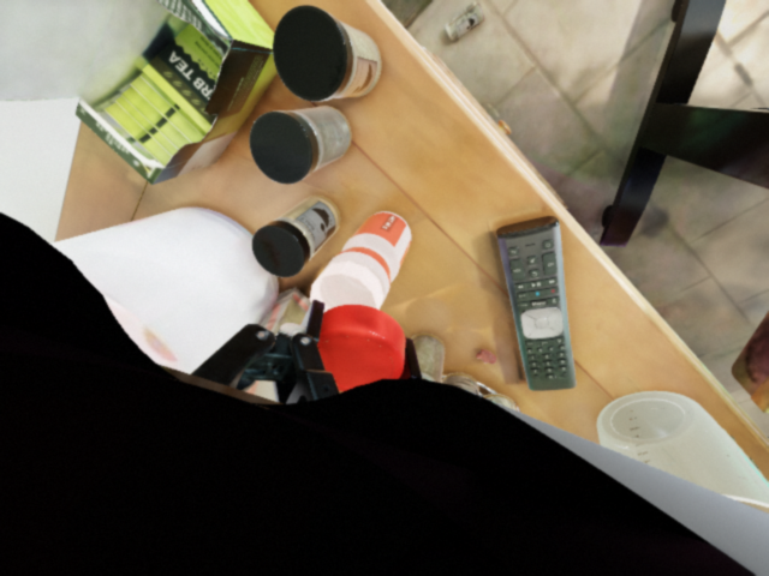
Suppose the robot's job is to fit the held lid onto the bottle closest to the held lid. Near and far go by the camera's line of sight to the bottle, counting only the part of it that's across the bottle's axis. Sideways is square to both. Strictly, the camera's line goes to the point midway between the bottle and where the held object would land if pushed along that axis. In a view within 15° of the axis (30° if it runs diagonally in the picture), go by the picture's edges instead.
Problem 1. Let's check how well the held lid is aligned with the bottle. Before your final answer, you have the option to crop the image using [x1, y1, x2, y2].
[240, 230, 480, 470]
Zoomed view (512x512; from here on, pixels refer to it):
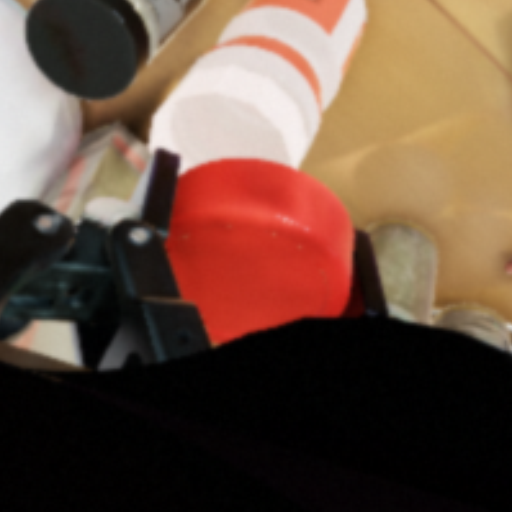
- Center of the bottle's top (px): (221, 156)
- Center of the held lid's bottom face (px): (253, 232)
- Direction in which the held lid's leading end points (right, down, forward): [0.08, -0.60, 0.80]
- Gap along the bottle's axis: 30.5 mm
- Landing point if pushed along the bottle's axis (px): (281, 170)
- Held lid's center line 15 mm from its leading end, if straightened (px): (236, 269)

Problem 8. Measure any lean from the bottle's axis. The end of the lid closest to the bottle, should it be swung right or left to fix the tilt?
It should be swung right.

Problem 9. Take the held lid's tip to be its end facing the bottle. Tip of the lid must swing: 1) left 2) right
2

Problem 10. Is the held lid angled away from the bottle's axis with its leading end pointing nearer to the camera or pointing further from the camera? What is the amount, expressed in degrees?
Nearer, 1.8 degrees
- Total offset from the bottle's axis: 19.7 mm
